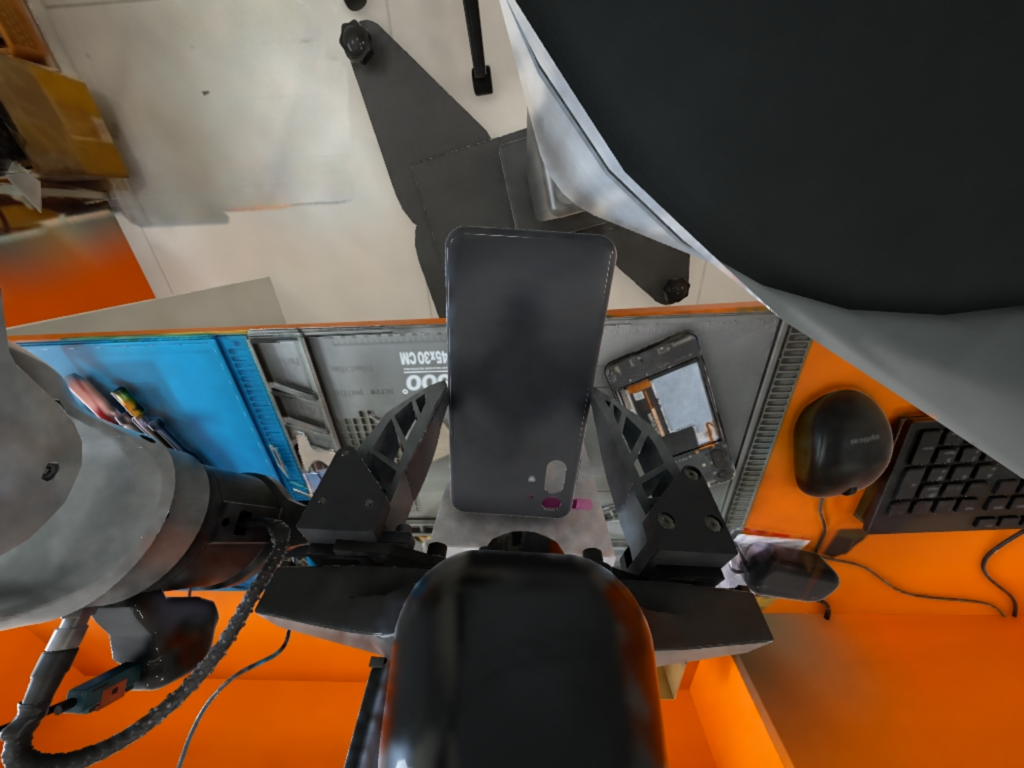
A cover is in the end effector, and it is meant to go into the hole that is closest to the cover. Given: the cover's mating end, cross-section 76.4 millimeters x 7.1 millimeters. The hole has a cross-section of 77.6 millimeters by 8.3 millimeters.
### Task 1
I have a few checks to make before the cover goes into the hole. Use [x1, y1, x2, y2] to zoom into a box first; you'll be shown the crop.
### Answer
[290, 150, 710, 570]
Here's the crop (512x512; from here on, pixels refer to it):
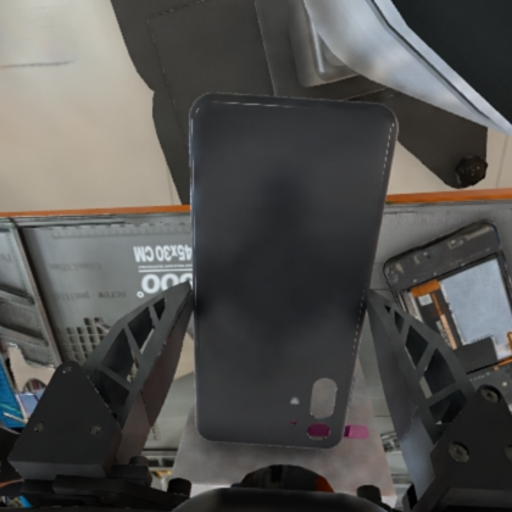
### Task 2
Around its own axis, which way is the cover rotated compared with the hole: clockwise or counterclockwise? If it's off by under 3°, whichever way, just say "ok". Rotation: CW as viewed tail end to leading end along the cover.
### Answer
ok
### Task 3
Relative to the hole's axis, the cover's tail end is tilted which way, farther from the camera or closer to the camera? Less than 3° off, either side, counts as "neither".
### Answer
neither
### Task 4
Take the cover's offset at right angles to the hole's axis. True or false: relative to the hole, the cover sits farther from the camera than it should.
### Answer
False
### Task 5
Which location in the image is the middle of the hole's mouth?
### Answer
[282, 427]
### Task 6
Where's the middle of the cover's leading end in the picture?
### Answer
[268, 442]
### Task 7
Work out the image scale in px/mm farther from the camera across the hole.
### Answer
1.3
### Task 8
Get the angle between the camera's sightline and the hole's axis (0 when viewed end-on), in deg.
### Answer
45
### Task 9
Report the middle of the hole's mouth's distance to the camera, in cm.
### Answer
23.8 cm
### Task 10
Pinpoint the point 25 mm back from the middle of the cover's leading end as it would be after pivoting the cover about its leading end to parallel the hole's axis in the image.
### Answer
[271, 406]
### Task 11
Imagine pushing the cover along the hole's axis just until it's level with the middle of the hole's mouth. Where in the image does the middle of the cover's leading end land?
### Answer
[268, 446]
